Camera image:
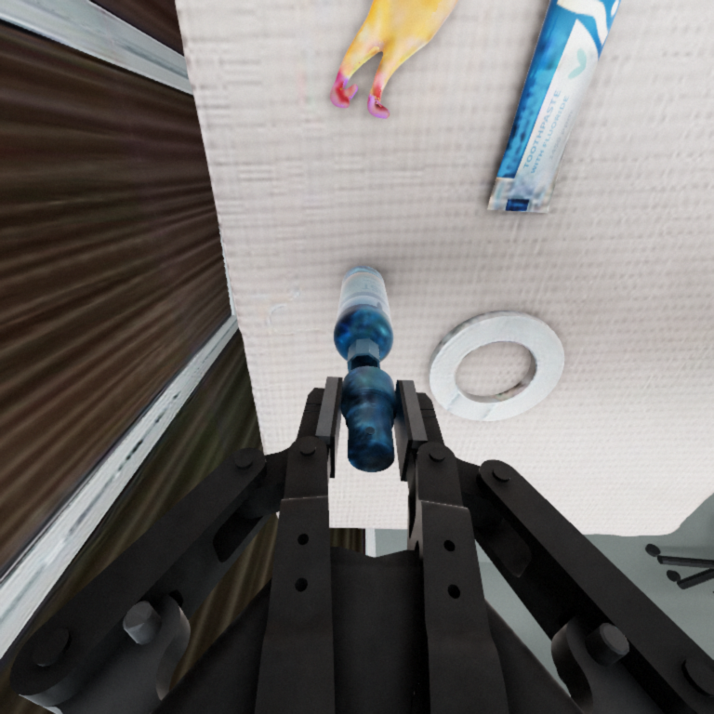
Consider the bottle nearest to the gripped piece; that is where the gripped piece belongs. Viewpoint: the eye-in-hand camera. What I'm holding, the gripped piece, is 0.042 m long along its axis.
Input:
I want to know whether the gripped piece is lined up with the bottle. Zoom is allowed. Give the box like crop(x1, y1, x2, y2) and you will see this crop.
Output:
crop(240, 290, 460, 510)
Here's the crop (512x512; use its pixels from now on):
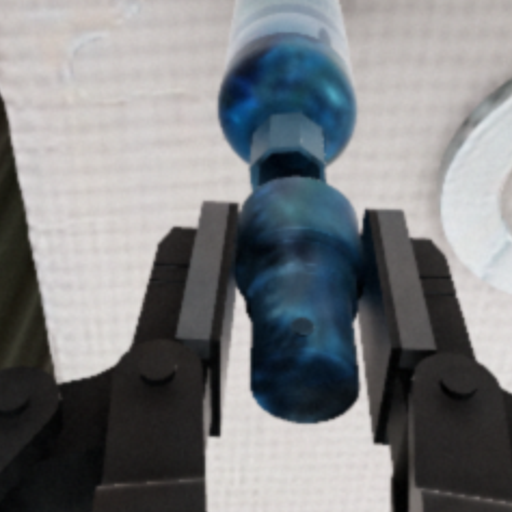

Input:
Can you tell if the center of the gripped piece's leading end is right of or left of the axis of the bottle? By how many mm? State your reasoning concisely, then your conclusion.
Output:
Leading end at (298,223), bottle at (288,180)
Gap along the axis ≈ 23.9 mm
Pushed straight on, it lands at (297,161)
Its miss has a component of 9.4 px right
Scale that way ≈ 4.29 px/mm
Offset = 9.4 / 4.29 = 2.2 mm
Answer: 2.2 mm right

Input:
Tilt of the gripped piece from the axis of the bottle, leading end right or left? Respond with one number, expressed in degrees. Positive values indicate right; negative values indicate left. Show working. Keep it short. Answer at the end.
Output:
Leading end at (298,223)
30 mm back along its center line: (298,333)
If it were straight, that would be at (300,330)
The difference has a component of 2.0 px left
At about 5.94 px/mm, that's 2.0 / 5.94 = 0.3 mm
Its back end leans asin(0.3 / 30) = 1° that way, so its leading end points right
Answer: +1

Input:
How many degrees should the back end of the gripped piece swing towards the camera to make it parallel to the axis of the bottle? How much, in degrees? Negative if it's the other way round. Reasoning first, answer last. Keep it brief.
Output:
Leading end at (298,223)
30 mm back along its center line: (298,333)
If it were straight, that would be at (300,330)
The difference has a component of 2.8 px farther from the camera
At about 4.32 px/mm, that's 2.8 / 4.32 = 0.6 mm
Its back end leans asin(0.6 / 30) = 1° that way, so its leading end points closer to the camera
Answer: +1

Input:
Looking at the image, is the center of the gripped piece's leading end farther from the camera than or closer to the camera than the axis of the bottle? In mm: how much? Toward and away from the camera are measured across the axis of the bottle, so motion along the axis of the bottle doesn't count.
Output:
5.2 mm closer

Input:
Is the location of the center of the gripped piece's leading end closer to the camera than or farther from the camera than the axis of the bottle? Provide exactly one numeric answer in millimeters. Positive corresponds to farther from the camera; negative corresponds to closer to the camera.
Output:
-5.2

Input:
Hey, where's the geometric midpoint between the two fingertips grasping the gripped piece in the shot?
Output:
(299,265)

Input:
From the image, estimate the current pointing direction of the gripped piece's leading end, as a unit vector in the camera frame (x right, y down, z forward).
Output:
[0.03, -0.54, 0.84]
